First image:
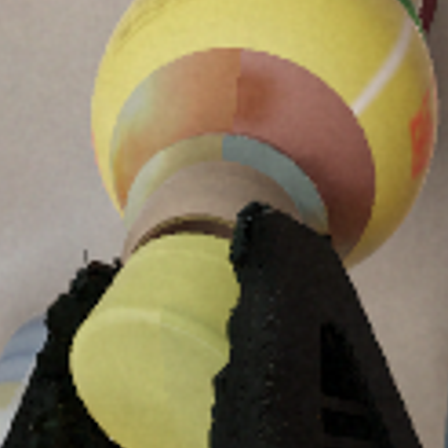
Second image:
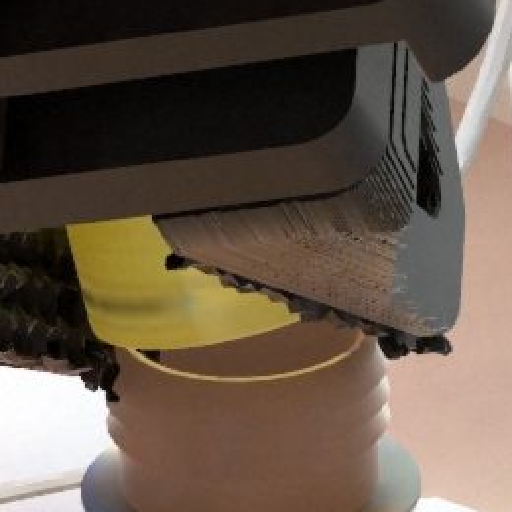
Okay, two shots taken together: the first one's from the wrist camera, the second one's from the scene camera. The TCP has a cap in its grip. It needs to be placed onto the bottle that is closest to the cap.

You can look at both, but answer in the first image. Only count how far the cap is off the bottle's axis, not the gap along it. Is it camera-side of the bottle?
No.

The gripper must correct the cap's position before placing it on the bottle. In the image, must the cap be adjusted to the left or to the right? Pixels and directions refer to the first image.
To the left

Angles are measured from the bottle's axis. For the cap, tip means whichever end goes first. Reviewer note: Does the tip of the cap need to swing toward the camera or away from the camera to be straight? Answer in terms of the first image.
The tip needs to swing 8.6° away from the camera.

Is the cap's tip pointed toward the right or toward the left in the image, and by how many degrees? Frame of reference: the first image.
Toward the right, 10.7°
